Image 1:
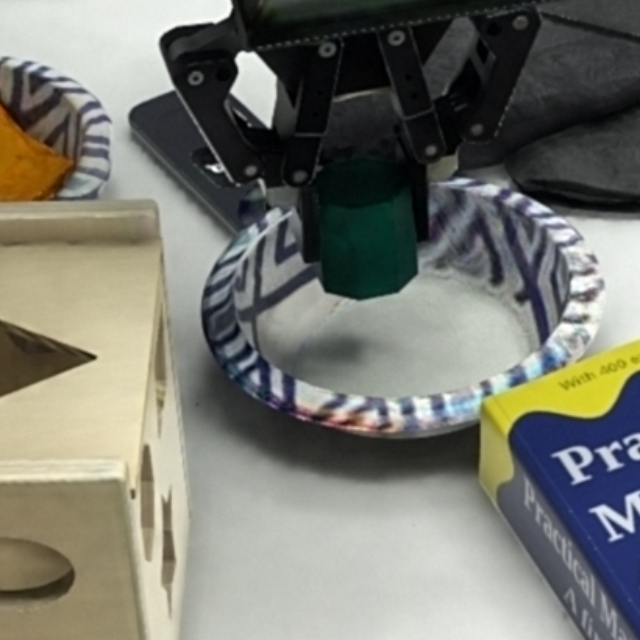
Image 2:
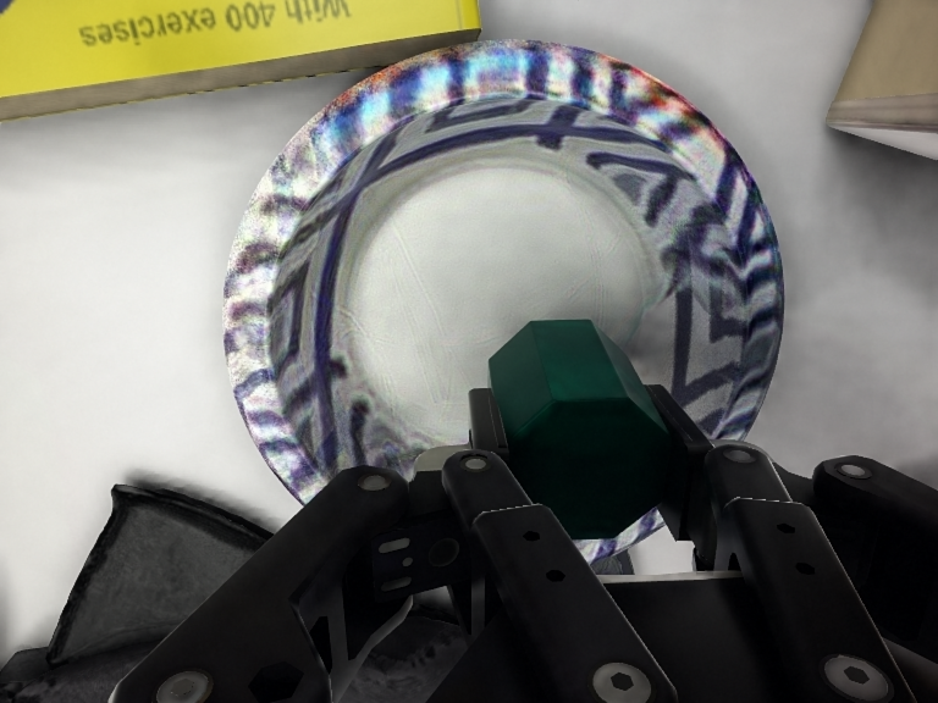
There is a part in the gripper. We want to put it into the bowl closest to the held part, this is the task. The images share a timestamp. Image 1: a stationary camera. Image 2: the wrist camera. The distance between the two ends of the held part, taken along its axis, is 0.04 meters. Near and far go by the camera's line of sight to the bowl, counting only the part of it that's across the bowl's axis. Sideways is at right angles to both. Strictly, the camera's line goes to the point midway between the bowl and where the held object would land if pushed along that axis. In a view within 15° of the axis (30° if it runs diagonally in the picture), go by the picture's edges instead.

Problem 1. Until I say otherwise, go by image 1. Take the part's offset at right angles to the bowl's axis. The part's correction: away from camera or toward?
Toward the camera.

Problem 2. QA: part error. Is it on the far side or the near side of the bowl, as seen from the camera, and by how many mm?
Far side, 5.3 mm

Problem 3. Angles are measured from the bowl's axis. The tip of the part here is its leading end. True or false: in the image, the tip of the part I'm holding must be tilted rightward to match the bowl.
False

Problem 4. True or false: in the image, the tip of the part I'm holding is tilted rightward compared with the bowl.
True

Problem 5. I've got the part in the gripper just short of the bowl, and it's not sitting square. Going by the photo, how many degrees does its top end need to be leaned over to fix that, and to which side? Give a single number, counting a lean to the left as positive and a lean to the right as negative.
-2°

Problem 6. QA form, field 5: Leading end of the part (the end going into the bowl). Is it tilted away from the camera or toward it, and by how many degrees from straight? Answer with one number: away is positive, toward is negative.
-8°

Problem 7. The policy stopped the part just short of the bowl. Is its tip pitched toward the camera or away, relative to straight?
Its tip is pitched toward the camera.

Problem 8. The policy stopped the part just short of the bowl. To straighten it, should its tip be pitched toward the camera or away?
Its tip should be pitched away from the camera.

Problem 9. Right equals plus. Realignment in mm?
13.0 mm

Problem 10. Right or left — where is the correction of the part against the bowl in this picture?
Right

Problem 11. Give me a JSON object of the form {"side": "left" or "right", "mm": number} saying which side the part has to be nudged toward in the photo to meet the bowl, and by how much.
{"side": "right", "mm": 13.0}
